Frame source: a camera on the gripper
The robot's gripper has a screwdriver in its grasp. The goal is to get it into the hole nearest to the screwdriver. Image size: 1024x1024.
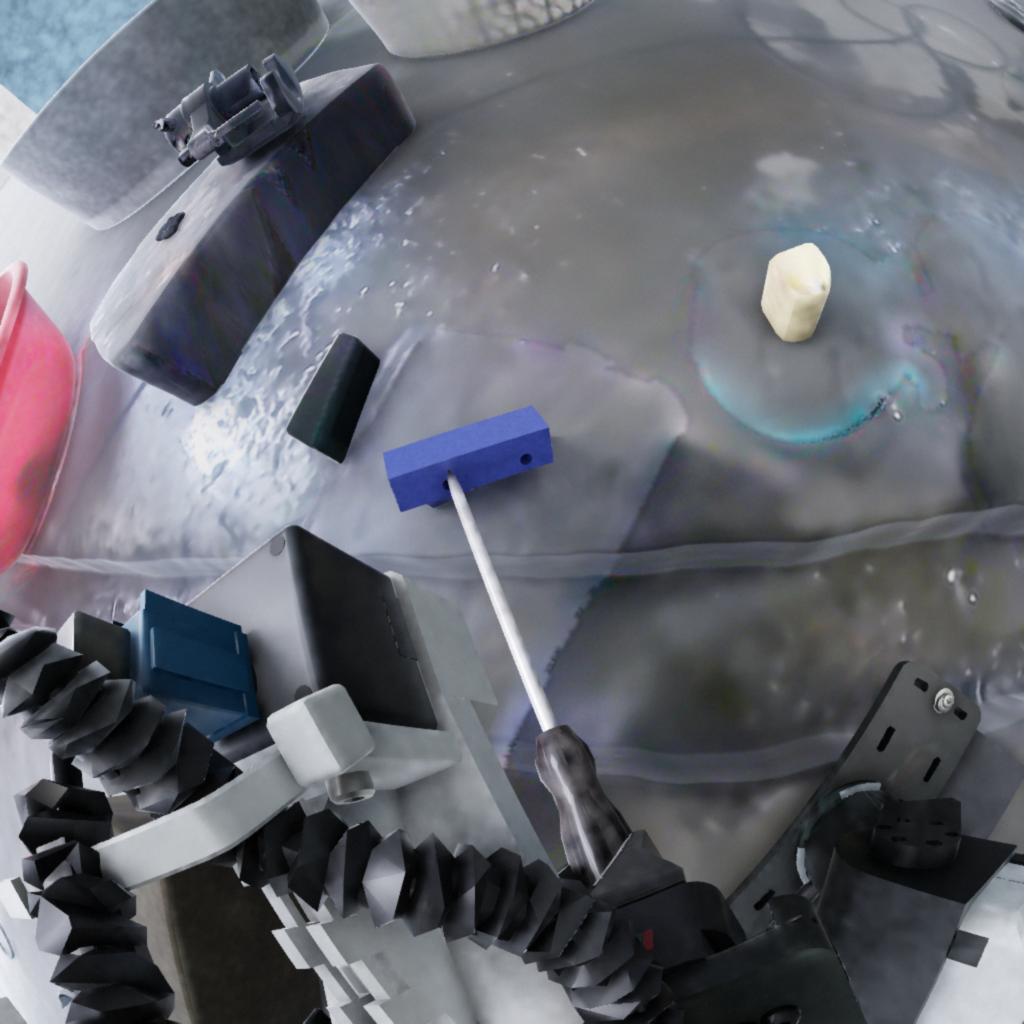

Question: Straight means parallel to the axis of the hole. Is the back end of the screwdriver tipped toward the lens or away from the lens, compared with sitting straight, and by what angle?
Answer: Away from the lens, 9°

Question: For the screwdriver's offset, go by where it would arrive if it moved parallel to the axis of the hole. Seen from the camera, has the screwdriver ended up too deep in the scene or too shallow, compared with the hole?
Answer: Too shallow

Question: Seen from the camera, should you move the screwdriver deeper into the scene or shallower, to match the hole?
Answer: Deeper
